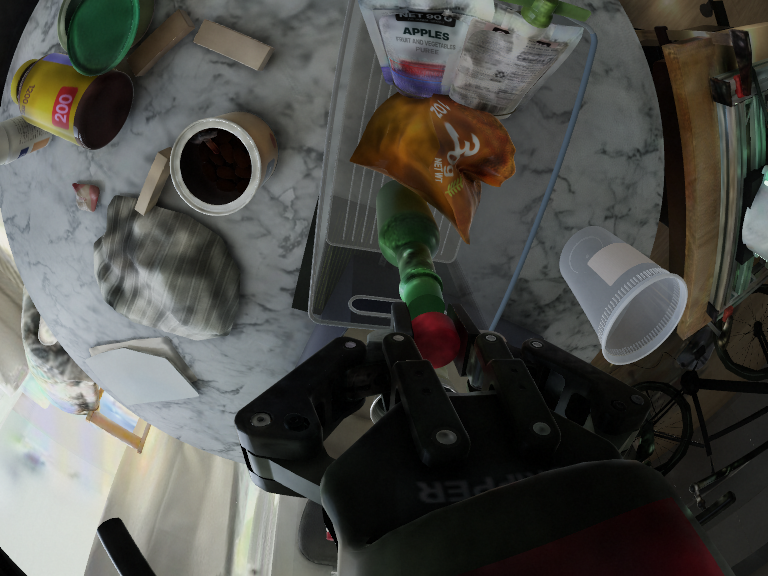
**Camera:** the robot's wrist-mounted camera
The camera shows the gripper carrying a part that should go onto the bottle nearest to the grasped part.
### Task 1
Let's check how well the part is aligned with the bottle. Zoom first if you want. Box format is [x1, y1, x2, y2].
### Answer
[380, 260, 490, 370]
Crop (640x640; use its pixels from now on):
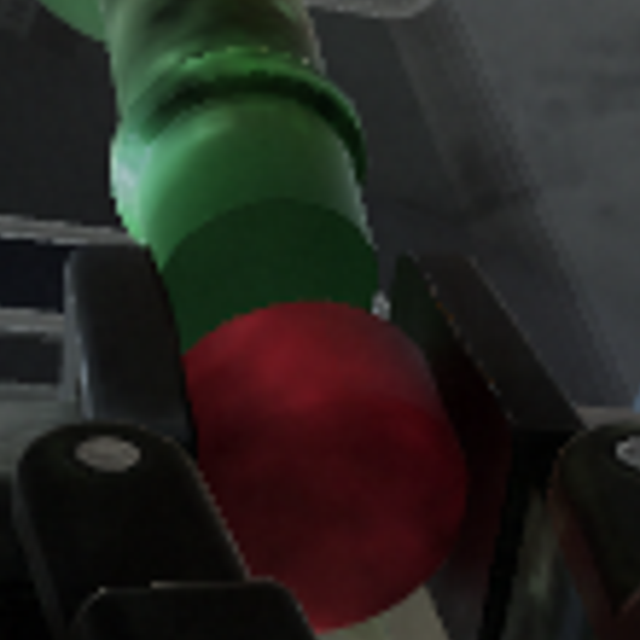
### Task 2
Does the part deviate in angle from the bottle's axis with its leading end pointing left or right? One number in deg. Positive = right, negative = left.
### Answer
-2.7
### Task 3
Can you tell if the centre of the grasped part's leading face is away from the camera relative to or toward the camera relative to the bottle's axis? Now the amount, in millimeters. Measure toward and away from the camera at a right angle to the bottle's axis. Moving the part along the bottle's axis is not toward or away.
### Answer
toward, 4.7 mm
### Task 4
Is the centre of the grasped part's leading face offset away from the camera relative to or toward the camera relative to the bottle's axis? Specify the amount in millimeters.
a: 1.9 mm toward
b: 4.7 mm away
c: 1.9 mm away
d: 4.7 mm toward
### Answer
d
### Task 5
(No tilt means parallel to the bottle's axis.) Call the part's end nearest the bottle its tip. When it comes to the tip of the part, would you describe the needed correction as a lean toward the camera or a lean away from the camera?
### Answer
Toward
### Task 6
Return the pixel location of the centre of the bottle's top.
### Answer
(268,292)
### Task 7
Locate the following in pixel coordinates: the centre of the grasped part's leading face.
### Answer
(292,422)
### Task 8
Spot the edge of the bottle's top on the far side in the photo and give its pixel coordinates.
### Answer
(286,375)
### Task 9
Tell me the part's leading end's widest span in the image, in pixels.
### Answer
292 px
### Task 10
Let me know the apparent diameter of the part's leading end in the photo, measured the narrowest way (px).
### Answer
229 px
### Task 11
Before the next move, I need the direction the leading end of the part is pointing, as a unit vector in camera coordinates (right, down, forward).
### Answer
[-0.06, -0.46, 0.88]
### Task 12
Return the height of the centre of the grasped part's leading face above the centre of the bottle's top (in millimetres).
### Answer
23.0 mm
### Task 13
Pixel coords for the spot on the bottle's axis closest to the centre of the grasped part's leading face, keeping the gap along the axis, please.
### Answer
(306,461)
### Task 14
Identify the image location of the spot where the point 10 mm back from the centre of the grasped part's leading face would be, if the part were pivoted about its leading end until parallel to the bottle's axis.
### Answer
(311,507)
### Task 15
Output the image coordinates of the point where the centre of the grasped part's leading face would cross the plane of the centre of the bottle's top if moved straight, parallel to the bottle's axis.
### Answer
(254,254)
